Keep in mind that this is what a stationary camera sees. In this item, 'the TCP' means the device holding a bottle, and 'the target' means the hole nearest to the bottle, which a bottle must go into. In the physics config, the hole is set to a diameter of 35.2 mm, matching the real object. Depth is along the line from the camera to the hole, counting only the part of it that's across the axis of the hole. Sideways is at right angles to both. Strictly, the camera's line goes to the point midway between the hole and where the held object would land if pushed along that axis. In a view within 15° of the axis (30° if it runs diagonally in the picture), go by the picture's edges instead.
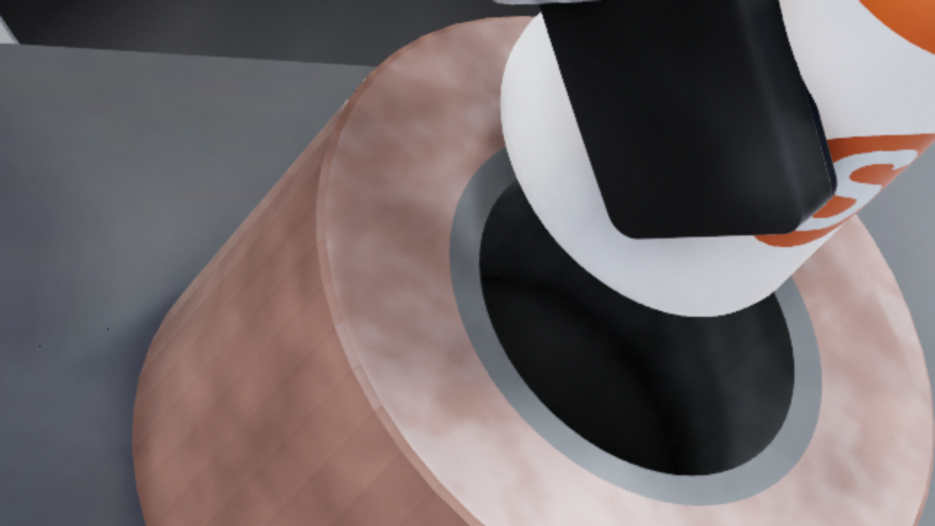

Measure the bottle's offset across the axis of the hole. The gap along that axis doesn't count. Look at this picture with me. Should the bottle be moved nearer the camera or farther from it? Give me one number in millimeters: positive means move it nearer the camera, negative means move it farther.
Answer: +7.1 mm
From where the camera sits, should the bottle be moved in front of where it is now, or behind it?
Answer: in front
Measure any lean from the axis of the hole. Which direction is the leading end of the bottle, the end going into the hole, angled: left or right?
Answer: left
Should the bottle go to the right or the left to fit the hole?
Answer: It should go to the right.
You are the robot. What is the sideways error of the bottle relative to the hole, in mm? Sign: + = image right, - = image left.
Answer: -9.9 mm
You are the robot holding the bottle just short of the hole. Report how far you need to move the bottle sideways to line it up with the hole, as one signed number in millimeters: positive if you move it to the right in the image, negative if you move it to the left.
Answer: +9.9 mm
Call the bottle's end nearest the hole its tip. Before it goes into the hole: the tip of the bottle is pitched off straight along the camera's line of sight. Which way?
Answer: Away from the lens
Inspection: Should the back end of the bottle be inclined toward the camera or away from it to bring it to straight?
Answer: The back end should be inclined 2° away from the camera.
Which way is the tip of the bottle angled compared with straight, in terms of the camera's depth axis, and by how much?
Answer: Away from the camera, 2°
